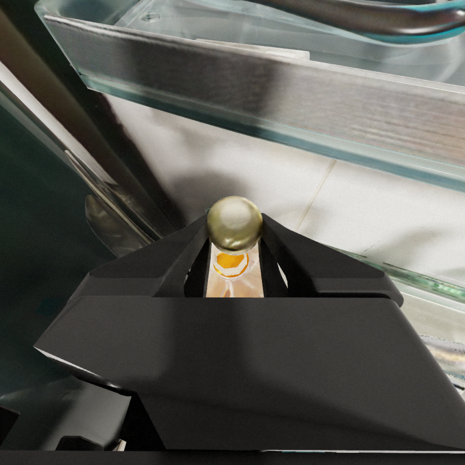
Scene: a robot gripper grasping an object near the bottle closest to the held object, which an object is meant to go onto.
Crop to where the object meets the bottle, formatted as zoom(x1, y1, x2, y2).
zoom(170, 180, 290, 300)
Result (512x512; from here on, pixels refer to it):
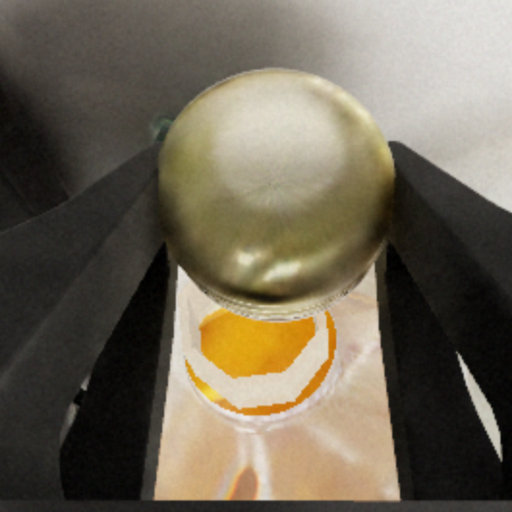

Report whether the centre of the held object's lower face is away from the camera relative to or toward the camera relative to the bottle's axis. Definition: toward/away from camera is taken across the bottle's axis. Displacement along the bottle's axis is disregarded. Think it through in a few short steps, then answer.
Lower end at (277, 214), bottle at (252, 311)
Gap along the axis ≈ 19.4 mm
Pushed straight on, it lands at (283, 266)
Its miss has a component of 39.7 px away from the camera
Scale that way ≈ 6.2 px/mm
Offset = 39.7 / 6.2 = 6.4 mm
Answer: away

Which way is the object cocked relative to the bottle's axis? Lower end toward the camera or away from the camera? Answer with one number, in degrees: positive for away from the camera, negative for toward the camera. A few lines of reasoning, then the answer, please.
If it were straight, the object would be seen about 24° from end-on
It's seen about 10° from end-on
Its rear end leans 24 - 10 = 14° toward the camera, so its lower end points away from the camera
Answer: 14

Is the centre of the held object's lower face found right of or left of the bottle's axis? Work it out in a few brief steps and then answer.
Lower end at (277, 214), bottle at (252, 311)
Gap along the axis ≈ 19.4 mm
Pushed straight on, it lands at (283, 266)
Its miss has a component of 38.1 px right
Scale that way ≈ 6.56 px/mm
Offset = 38.1 / 6.56 = 5.8 mm
Answer: right

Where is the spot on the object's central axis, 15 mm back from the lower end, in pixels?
(278, 192)

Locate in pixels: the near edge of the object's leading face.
(295, 320)
